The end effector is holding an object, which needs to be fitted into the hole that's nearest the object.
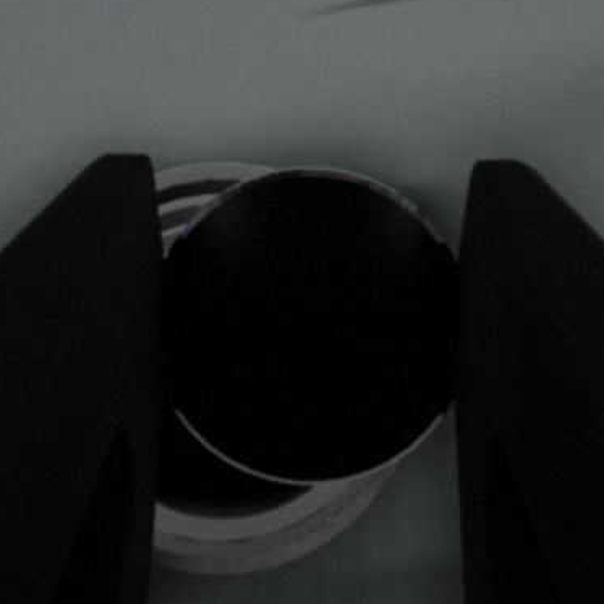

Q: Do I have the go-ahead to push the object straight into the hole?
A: No. Swing the object's back end 6° right, pivoting on its leading end. Move the object 5 mm left and 5 mm down in the image. Then push it straight in.

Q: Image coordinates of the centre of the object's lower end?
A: (309, 319)

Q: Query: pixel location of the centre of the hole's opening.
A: (224, 391)

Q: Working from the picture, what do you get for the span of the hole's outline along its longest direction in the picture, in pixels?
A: 337

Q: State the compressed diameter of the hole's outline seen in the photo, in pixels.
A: 324

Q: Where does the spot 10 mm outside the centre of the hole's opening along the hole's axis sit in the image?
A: (228, 442)

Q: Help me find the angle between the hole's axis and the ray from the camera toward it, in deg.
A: 17

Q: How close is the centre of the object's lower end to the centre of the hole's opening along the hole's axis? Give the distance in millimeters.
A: 2 mm

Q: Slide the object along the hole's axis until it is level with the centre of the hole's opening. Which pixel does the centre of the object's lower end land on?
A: (306, 311)
